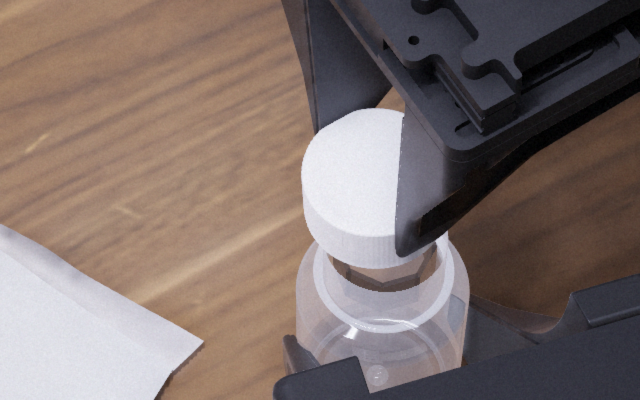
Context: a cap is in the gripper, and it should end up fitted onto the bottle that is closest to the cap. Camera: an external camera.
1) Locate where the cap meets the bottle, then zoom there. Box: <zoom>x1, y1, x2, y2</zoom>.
<zoom>260, 100, 480, 320</zoom>
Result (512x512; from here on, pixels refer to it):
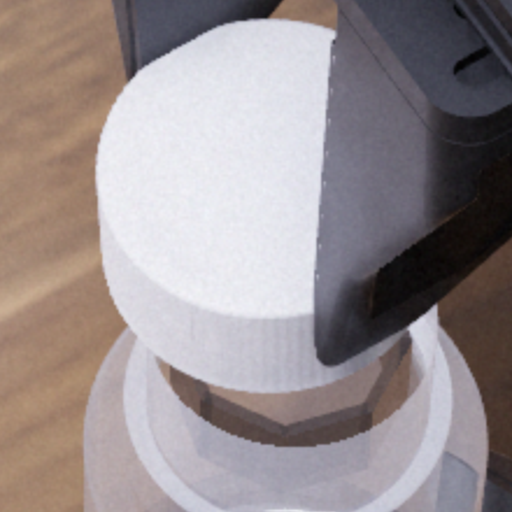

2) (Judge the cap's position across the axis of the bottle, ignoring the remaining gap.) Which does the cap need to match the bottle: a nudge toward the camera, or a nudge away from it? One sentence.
It needs a nudge toward the camera.

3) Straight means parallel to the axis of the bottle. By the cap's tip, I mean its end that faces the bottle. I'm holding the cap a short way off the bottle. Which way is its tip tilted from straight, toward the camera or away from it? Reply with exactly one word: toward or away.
away

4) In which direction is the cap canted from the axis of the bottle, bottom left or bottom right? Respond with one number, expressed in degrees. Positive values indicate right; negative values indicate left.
2

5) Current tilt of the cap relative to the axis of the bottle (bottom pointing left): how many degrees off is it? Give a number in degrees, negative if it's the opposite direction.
-2

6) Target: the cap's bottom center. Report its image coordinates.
(270,243)

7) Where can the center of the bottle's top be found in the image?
(291,330)

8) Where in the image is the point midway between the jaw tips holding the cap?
(270,196)

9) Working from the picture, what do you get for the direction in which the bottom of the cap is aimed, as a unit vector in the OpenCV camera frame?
[0.04, 0.48, 0.88]

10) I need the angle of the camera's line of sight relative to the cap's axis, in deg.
29°

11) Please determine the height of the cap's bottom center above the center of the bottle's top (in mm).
3.5 mm

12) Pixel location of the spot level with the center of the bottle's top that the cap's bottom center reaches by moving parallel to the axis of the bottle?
(269,260)
